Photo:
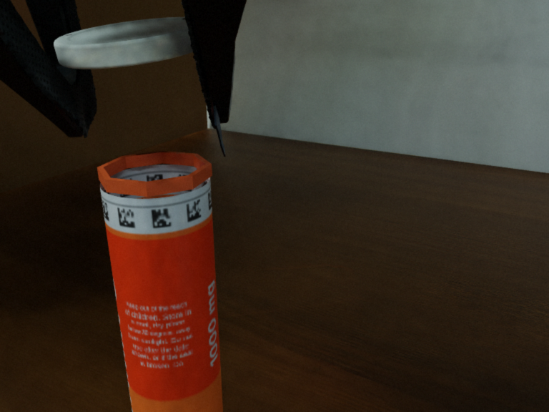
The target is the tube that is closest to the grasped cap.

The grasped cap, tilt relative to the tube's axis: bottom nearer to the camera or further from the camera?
further
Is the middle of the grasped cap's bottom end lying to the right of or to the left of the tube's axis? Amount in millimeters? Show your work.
Bottom at (135, 51), tube at (154, 165)
Gap along the axis ≈ 28.0 mm
Pushed straight on, it lands at (147, 167)
Its miss has a component of 7.2 px to the left
Scale that way ≈ 4.05 px/mm
Offset = 7.2 / 4.05 = 1.8 mm
Final answer: 1.8 mm left
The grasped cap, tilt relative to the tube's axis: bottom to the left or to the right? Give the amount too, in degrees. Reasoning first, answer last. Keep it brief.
Bottom at (135, 51)
10 mm back along its center line: (125, 5)
If it were straight, that would be at (130, 5)
The difference has a component of 5.1 px to the left
At about 4.61 px/mm, that's 5.1 / 4.61 = 1.1 mm
Its rear end leans asin(1.1 / 10) = 6° that way, so its bottom points to the right
Final answer: 6° right
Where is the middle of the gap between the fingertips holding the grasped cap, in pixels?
(153, 123)
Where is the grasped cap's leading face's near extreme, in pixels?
(137, 65)
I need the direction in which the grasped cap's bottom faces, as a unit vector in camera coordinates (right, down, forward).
[0.10, 0.88, 0.46]
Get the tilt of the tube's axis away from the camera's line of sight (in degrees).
74
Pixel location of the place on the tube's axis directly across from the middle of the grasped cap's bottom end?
(143, 51)
